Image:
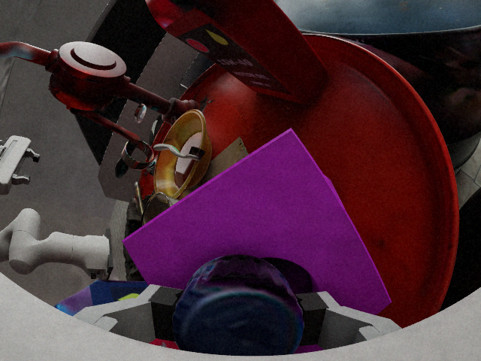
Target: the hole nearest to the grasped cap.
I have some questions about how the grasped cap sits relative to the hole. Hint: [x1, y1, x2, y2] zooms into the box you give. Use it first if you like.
[120, 71, 410, 361]
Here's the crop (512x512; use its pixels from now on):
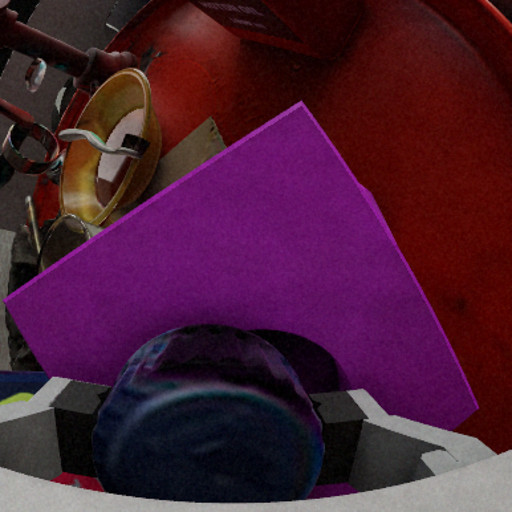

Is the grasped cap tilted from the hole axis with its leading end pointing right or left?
left

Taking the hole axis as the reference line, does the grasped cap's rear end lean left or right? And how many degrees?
5° right

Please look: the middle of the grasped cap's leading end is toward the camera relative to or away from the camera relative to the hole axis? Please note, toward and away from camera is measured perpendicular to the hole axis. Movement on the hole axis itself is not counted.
toward

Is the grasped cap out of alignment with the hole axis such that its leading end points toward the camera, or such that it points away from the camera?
away

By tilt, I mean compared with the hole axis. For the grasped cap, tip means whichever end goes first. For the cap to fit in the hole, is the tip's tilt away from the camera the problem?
Yes

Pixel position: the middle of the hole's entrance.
(258, 419)

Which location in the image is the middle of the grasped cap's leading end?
(207, 414)

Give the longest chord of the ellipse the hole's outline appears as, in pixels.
192

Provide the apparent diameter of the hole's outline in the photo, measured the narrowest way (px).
159

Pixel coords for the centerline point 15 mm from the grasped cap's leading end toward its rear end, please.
(207, 441)

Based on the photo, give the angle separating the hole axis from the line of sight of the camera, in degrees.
29

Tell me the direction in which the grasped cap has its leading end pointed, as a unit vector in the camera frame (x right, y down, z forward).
[-0.01, 0.16, 0.99]

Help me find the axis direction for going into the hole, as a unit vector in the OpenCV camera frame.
[0.07, 0.10, 0.99]

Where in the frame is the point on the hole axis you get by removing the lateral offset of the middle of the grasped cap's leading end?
(258, 425)

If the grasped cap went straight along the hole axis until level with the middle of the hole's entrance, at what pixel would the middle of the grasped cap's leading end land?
(208, 408)
